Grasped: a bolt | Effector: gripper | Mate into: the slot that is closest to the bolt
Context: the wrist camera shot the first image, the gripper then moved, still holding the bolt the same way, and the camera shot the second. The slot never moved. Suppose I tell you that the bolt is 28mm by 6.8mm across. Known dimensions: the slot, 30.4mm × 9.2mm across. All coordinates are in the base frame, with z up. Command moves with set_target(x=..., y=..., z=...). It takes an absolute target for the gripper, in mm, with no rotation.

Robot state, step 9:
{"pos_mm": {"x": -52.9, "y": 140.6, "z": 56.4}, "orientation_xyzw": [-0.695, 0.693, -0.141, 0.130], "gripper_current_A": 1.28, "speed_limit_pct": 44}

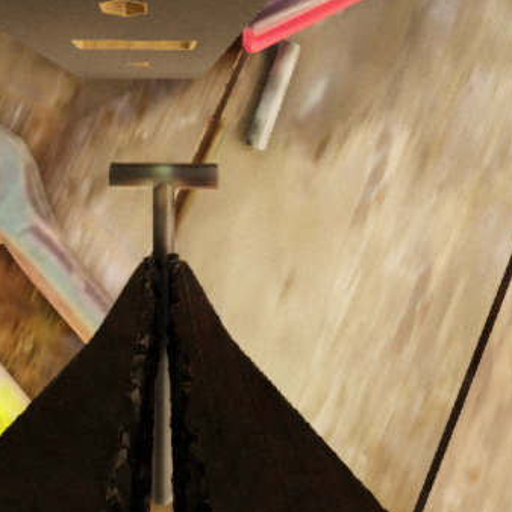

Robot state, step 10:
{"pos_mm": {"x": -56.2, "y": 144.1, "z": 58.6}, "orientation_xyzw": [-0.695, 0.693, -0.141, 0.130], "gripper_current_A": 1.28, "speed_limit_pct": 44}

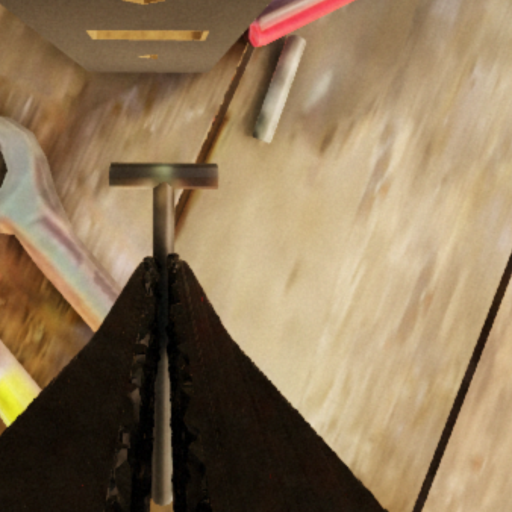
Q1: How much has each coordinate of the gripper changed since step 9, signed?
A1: {"x": -3.3, "y": 3.5, "z": 2.2}
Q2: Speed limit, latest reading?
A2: 44%
